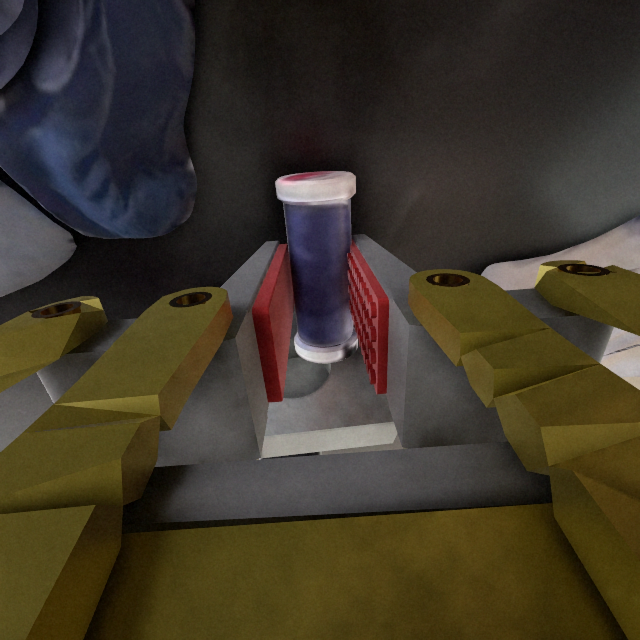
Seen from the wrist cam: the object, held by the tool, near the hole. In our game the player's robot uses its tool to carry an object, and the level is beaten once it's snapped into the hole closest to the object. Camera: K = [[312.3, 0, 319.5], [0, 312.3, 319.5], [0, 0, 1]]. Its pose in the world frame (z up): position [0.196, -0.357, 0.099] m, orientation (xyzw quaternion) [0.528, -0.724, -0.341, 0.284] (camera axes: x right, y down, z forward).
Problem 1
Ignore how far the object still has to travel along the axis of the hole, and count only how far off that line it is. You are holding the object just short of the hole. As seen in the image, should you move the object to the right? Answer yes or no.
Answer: No
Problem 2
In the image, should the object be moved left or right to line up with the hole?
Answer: Left
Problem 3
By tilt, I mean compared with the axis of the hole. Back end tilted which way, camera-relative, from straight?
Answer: Away from the camera.
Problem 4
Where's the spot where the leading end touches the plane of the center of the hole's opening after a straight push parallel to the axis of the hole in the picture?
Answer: (326, 353)
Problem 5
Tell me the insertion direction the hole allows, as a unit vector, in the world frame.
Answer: [-0.97, 0.24, 0.00]
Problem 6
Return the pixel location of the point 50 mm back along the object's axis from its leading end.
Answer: (317, 205)
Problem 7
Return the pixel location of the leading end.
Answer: (326, 346)
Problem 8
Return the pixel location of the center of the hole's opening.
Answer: (293, 366)
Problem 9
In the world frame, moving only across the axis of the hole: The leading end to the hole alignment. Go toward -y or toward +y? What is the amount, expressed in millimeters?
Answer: +y, 12.2 mm
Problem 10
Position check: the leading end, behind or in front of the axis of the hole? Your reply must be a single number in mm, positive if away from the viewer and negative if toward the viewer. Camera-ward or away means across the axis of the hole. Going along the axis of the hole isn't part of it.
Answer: +3.7
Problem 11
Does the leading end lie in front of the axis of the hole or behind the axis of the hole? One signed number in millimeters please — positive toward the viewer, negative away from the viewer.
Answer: -3.7
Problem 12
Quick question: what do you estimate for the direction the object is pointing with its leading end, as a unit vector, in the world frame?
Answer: [-0.91, 0.22, 0.36]
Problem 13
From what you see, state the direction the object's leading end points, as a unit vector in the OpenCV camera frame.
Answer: [0.06, 0.85, 0.53]
